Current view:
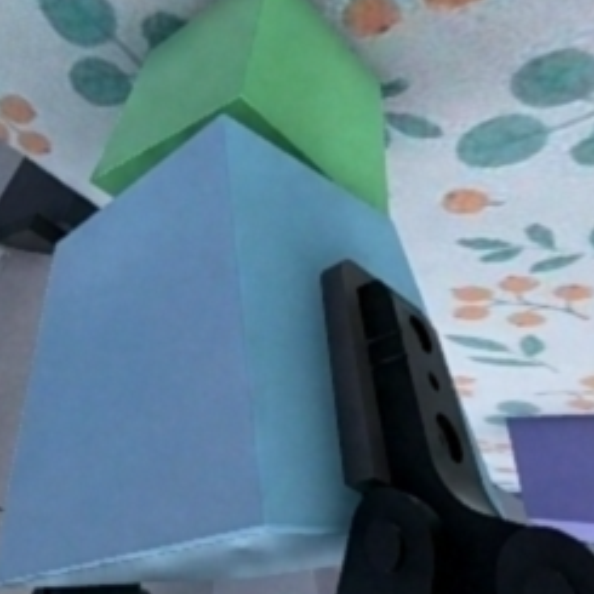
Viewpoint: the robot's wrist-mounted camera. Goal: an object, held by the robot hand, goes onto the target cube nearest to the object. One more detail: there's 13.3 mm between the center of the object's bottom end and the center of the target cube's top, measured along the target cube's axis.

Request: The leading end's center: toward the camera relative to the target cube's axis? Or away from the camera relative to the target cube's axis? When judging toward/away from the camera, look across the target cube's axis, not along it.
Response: toward
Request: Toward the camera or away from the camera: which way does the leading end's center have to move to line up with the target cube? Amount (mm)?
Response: away, 7 mm
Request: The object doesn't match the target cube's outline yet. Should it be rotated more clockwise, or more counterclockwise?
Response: It should be rotated more clockwise.
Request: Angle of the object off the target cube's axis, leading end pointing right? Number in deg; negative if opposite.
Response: -14.1
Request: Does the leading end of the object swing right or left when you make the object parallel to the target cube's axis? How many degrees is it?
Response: right, 14.1°
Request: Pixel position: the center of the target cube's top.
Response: [234, 207]
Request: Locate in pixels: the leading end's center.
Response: [226, 231]
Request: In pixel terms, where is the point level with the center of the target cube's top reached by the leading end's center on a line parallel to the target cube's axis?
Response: [234, 193]
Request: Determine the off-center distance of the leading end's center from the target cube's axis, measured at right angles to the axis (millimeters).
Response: 7 mm
